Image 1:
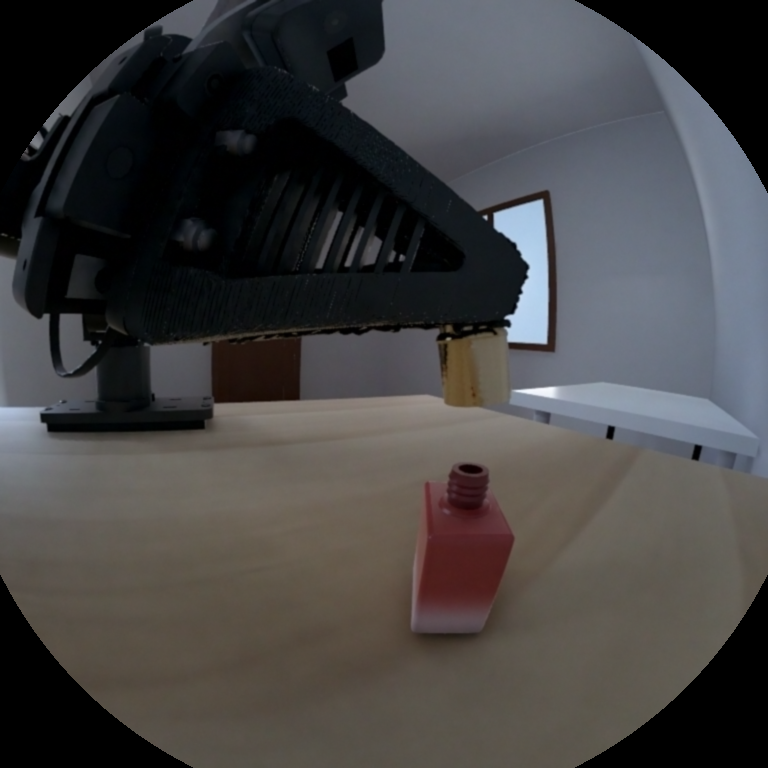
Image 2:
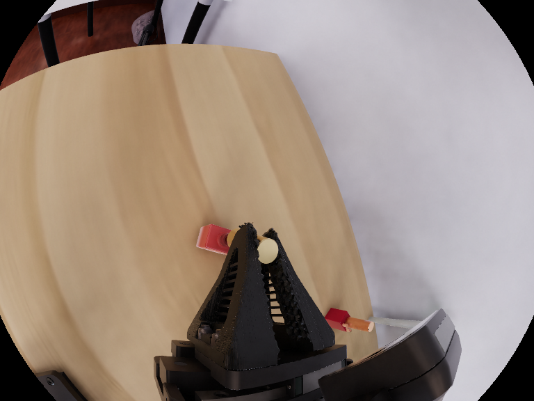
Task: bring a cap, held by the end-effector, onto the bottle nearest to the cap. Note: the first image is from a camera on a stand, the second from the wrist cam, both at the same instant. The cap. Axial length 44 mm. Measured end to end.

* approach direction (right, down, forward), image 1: [-0.05, 0.99, 0.12]
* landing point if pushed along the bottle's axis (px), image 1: [469, 468]
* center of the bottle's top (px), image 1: [470, 468]
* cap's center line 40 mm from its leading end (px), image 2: [264, 250]
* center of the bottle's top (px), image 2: [228, 239]
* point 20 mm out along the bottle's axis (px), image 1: [479, 393]
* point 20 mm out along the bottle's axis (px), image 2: [238, 239]
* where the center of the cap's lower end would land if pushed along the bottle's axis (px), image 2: [228, 240]
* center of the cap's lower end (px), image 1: [477, 398]
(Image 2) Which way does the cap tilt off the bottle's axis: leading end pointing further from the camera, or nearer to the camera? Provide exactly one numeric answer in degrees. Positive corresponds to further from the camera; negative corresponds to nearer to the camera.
2
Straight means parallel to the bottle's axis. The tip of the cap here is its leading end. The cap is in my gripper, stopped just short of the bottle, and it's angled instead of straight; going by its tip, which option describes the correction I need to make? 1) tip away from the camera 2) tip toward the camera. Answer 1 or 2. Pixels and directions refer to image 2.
2
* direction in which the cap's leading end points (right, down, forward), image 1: [0.14, 0.98, 0.14]
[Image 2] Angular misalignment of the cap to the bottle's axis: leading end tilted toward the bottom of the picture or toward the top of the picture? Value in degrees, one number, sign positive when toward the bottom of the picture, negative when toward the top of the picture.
-11
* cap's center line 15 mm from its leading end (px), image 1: [471, 338]
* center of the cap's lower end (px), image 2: [237, 239]
